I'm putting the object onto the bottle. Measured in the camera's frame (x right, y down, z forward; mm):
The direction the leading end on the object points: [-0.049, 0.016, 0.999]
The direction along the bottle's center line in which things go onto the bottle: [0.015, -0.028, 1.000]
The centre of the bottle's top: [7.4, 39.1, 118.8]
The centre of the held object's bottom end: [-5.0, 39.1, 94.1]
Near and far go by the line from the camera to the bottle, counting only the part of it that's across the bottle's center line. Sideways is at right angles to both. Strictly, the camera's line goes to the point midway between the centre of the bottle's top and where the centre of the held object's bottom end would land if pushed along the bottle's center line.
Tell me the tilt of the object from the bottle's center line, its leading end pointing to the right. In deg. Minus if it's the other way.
-4
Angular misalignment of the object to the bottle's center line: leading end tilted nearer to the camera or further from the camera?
Further
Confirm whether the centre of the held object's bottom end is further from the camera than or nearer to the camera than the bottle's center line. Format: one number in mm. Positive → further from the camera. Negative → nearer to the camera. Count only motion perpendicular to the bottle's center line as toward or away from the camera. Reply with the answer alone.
-1
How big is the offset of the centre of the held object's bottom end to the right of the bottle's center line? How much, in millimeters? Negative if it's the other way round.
-12
